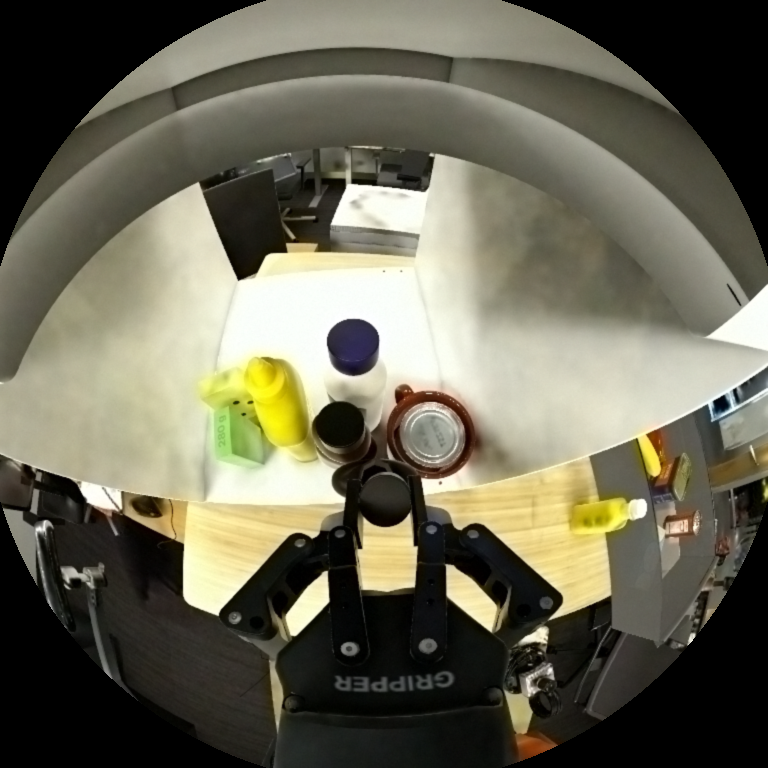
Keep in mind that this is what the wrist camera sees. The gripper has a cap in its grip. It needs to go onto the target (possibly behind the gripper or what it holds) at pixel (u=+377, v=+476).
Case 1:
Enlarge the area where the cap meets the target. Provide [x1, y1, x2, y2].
[310, 420, 450, 560]
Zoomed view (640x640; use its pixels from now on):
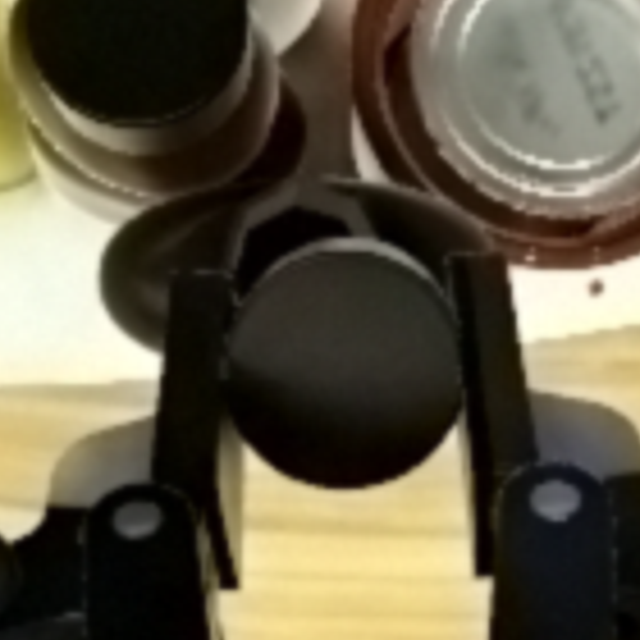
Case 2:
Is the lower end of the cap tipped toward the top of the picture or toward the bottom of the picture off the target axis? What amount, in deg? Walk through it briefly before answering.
Lower end at (346, 344)
20 mm back along its center line: (344, 362)
If it were straight, that would be at (358, 338)
The difference has a component of 23.6 px toward the bottom of the picture
At about 7.94 px/mm, that's 23.6 / 7.94 = 3.0 mm
Its rear end leans asin(3.0 / 20) = 9° that way, so its lower end points toward the top of the picture
Answer: 9 deg up
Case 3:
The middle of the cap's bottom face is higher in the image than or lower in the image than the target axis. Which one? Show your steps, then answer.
Lower end at (346, 344), target at (308, 257)
Gap along the axis ≈ 6.4 mm
Pushed straight on, it lands at (343, 346)
Its miss has a component of 89.3 px toward the bottom of the picture
Scale that way ≈ 6.8 px/mm
Offset = 89.3 / 6.8 = 13.1 mm
Answer: lower
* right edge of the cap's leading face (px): (457, 344)
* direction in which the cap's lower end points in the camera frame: [0.02, 0.29, 0.96]
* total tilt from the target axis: 10 deg
